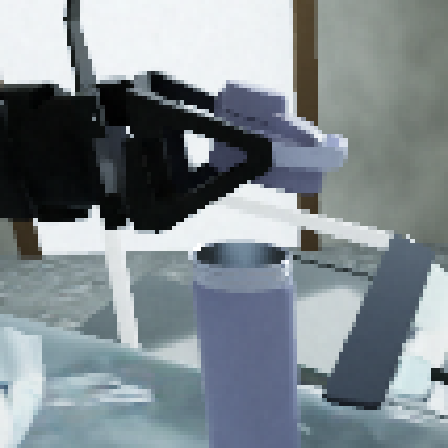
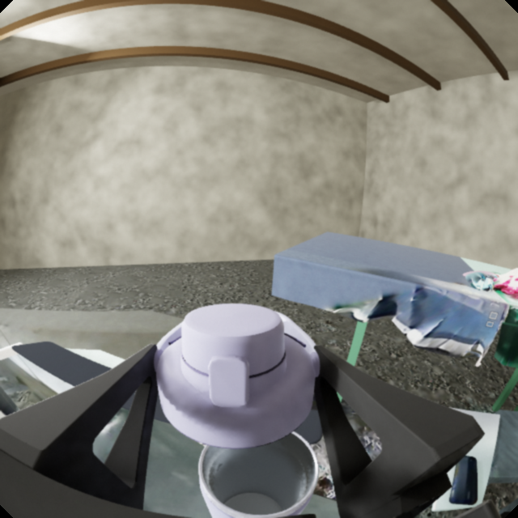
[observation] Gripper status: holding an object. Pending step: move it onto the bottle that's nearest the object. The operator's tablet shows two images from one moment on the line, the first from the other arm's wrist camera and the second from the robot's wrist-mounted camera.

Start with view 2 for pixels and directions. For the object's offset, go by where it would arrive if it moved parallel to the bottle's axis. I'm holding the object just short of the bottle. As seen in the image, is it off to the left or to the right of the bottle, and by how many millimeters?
To the left, 13 mm
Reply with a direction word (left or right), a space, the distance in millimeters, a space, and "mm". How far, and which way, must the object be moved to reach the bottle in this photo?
right 13 mm
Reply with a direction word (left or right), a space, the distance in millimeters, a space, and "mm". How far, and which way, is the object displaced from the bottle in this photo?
left 13 mm
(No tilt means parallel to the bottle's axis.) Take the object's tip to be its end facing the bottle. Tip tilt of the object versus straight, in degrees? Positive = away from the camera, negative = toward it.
-10°
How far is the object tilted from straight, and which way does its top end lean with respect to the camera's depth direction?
10 degrees, top end away from the camera
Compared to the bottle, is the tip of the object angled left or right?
Right.
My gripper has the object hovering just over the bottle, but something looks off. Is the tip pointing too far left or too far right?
Too far right.
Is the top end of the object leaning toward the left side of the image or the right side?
Left side
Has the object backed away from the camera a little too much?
Yes
